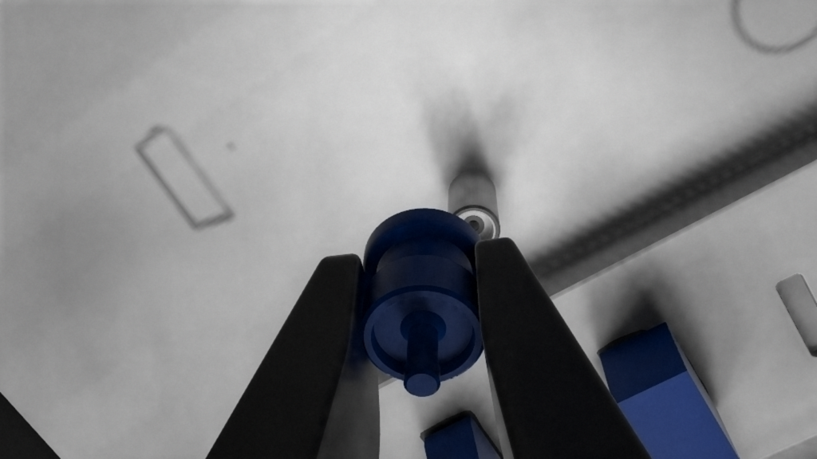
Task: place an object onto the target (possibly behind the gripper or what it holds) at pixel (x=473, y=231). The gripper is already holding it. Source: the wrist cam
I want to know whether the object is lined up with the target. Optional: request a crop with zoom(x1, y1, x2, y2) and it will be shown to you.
zoom(200, 9, 650, 459)
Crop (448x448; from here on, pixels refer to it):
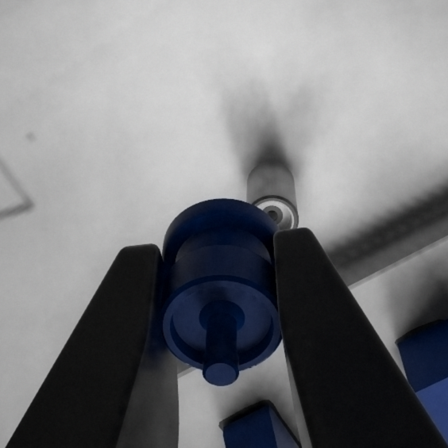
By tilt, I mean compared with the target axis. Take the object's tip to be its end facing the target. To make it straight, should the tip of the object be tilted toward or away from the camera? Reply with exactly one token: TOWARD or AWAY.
AWAY
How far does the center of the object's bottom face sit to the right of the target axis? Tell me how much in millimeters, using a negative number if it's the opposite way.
-6.5
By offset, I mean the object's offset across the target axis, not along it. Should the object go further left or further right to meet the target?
right
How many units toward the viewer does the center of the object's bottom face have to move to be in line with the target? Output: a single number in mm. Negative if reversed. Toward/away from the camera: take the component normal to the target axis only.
-10.0
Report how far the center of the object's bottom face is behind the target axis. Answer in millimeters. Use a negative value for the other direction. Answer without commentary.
-10.0
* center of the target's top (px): (272, 221)
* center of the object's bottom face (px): (223, 247)
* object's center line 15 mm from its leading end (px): (221, 327)
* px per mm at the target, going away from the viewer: 5.9
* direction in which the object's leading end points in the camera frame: [0.03, -0.54, 0.84]
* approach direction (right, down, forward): [0.05, -0.38, 0.92]
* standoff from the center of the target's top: 32.4 mm
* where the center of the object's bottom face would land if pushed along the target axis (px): (230, 160)
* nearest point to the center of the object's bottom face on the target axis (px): (276, 322)
